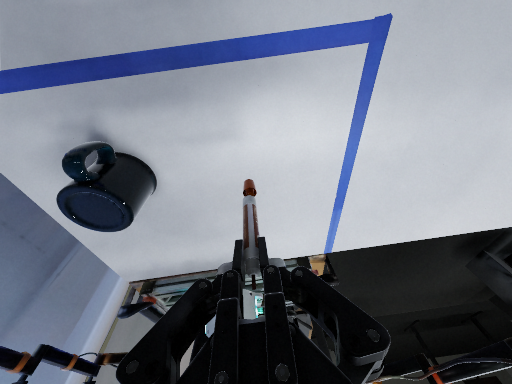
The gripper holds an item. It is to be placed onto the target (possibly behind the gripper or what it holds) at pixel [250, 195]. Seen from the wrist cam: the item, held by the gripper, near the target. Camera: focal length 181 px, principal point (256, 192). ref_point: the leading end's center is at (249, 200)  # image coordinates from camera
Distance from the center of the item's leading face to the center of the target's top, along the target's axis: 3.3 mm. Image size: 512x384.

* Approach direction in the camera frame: [-0.09, -0.61, 0.79]
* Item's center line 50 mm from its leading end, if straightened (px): (251, 230)
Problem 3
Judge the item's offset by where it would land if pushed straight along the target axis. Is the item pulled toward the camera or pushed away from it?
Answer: pushed
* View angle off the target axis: 39°
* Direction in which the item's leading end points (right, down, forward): [-0.06, -0.55, 0.83]
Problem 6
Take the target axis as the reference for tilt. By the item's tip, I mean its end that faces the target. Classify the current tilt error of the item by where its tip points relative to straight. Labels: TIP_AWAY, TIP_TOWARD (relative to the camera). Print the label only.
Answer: TIP_AWAY
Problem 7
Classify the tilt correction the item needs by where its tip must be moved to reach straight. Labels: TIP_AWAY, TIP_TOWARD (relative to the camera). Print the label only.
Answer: TIP_TOWARD
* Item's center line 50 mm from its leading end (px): (250, 228)
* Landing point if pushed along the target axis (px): (249, 199)
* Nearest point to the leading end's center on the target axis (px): (250, 197)
